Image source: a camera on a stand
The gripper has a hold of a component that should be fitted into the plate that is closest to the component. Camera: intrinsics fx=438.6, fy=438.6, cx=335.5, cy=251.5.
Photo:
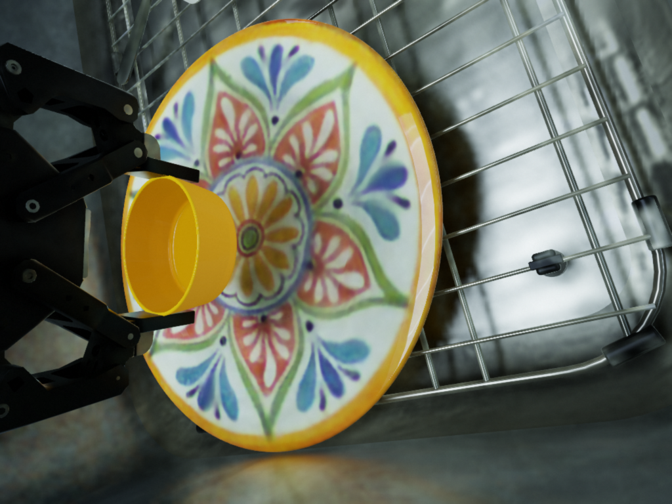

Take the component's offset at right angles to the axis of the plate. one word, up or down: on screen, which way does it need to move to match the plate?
up
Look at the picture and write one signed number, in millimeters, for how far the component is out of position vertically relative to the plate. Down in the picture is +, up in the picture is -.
+13 mm
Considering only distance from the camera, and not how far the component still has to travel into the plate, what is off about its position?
It is too close to the camera
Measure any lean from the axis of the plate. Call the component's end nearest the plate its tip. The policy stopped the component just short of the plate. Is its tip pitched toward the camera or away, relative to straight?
Its tip is pitched toward the camera.
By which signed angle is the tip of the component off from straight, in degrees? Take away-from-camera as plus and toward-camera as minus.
-5°
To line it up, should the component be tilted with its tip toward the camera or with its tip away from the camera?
Tilt it 5° with its tip away from the camera.
